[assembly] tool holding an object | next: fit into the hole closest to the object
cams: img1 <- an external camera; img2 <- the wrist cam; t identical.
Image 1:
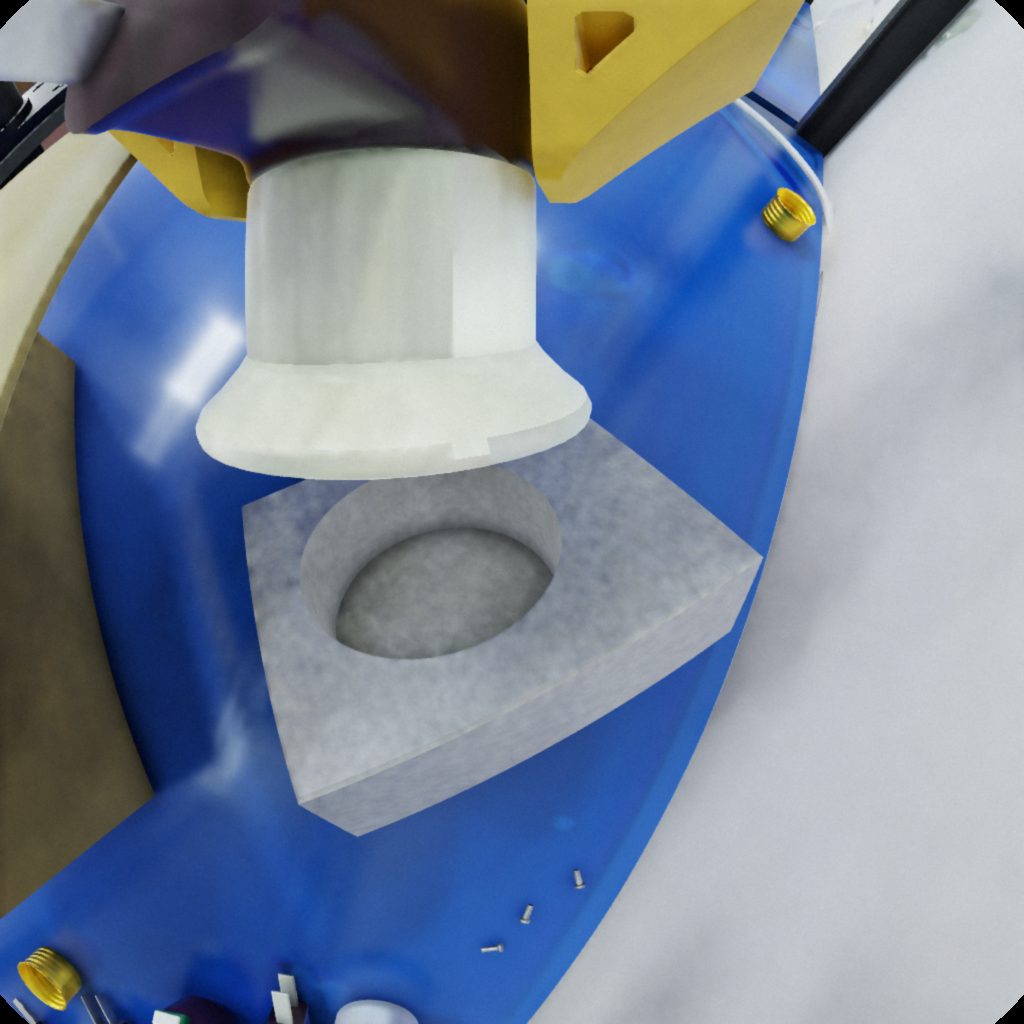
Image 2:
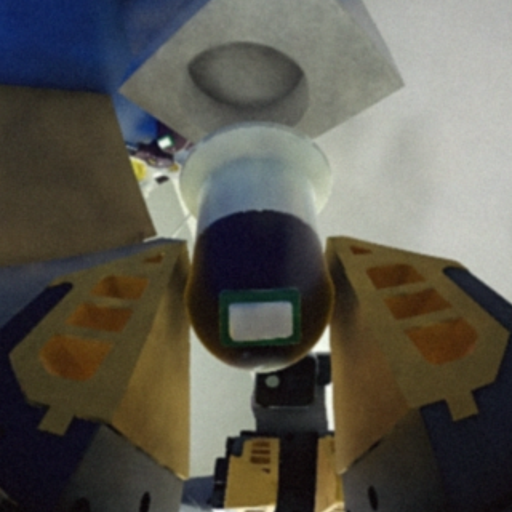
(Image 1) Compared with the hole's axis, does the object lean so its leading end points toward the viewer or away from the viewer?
Toward
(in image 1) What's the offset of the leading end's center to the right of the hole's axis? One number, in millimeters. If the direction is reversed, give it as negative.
0.6
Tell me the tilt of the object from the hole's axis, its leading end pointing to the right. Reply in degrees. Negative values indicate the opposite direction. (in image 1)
-10.9
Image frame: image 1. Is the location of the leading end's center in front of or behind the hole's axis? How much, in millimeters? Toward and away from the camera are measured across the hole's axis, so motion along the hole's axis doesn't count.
9.4 mm in front
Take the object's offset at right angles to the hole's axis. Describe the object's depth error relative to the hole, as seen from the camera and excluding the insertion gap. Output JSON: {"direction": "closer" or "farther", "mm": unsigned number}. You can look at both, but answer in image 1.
{"direction": "closer", "mm": 9.4}
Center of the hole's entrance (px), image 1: [425, 541]
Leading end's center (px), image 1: [393, 404]
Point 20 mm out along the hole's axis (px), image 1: [401, 453]
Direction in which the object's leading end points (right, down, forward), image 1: [-0.04, 0.88, 0.47]
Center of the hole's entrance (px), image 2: [243, 98]
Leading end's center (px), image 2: [255, 186]
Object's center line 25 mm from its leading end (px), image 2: [257, 245]
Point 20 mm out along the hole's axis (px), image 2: [240, 138]
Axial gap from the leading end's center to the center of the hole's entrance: 33.5 mm
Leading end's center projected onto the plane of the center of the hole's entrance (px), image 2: [258, 113]
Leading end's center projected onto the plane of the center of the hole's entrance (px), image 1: [439, 577]
